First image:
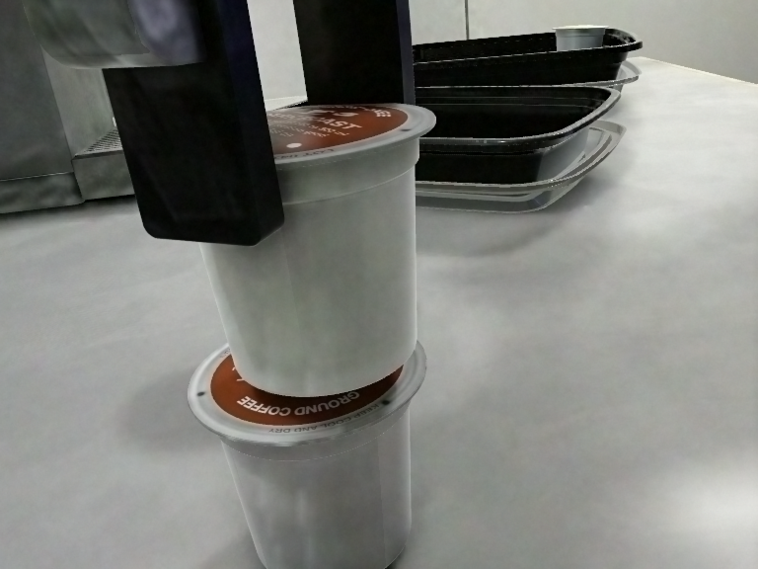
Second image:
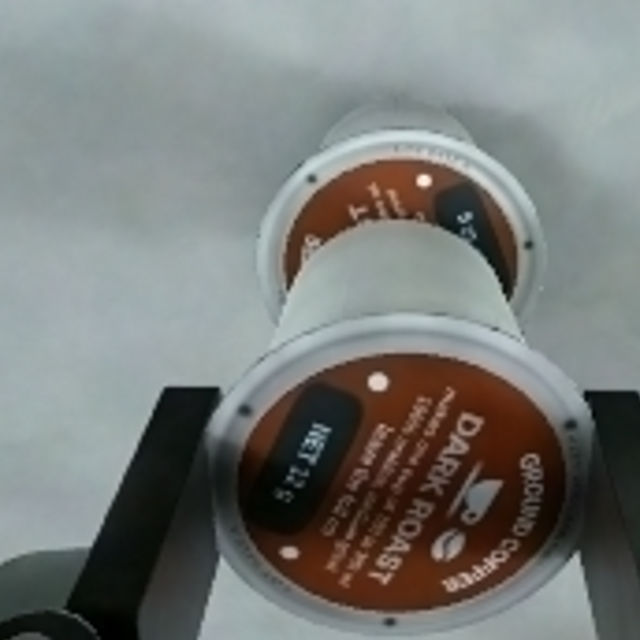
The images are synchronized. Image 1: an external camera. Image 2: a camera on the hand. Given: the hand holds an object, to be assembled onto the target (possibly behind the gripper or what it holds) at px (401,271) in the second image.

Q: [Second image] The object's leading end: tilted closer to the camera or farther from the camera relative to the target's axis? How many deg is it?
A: 0 degrees
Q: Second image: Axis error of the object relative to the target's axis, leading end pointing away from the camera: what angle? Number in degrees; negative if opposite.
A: 0
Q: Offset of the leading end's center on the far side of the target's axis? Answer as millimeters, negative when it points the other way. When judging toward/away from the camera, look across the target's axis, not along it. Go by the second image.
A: +6.1
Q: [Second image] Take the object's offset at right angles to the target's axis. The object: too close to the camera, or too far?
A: Too far
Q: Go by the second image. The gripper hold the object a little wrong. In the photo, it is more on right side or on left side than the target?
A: Left side
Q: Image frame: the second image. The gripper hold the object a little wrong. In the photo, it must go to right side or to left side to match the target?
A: Right side
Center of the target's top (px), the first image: [306, 364]
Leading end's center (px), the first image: [326, 348]
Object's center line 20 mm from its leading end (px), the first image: [312, 257]
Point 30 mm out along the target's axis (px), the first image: [285, 230]
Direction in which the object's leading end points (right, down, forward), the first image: [0.10, 0.91, 0.40]
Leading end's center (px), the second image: [395, 317]
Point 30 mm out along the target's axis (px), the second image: [405, 365]
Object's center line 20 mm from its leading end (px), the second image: [398, 382]
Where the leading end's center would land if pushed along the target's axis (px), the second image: [395, 302]
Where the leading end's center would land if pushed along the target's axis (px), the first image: [329, 370]
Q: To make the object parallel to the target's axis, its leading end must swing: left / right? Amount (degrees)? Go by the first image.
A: 0 degrees
